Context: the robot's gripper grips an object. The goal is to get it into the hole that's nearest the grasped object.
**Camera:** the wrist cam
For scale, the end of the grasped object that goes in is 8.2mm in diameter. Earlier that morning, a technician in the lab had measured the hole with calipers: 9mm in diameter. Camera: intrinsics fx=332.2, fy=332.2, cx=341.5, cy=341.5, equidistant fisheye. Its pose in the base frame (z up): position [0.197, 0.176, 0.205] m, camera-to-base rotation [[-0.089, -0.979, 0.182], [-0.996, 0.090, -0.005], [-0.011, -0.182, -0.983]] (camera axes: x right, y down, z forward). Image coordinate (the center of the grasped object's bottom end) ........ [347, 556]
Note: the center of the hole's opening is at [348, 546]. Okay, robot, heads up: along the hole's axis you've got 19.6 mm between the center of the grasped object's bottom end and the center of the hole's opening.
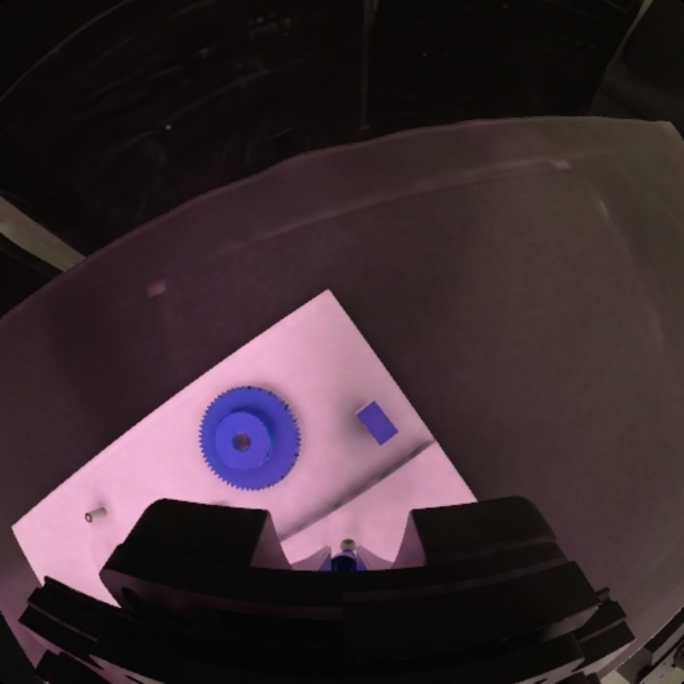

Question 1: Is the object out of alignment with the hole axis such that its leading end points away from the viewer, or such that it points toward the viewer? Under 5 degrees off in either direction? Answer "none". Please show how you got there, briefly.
If it were straight, the object would be seen about 27° from end-on
It's seen about 13° from end-on
Its back end leans 27 - 13 = 14° toward the viewer, so its leading end points away from the viewer
Final answer: Away
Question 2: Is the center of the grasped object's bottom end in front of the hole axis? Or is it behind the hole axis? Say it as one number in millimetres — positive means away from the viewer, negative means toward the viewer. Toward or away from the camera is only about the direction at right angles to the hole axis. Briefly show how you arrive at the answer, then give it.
Leading end at [347, 556], hole at [348, 546]
Gap along the axis ≈ 19.6 mm
Pushed straight in, it lands at [347, 542]
Its miss has a component of 4.0 px toward the viewer
Scale that way ≈ 1.5 px/mm
Offset = 4.0 / 1.5 = 2.7 mm
Final answer: -2.7
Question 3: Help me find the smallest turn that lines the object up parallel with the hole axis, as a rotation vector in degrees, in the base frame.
[3, -15, 0]
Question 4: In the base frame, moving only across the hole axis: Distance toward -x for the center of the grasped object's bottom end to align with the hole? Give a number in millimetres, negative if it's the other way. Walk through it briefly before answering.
Move to the right ≈ 0.5 mm, along [-0.07, -1.00, 0.00]
Move away from the viewer ≈ 2.7 mm, along [-1.00, 0.07, 0.00]
x: 0.5 × -0.07 + 2.7 × -1.0 = -2.7 mm
Final answer: +2.7
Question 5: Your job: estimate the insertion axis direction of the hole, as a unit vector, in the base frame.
[0.00, 0.00, -1.00]
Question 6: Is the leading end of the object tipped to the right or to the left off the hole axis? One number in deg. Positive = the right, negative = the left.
+4
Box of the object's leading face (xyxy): [339, 549, 355, 563]
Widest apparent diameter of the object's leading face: 16 px
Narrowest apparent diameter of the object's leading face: 14 px
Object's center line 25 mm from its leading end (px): [343, 567]
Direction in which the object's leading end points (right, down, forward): [0.09, 0.42, 0.90]
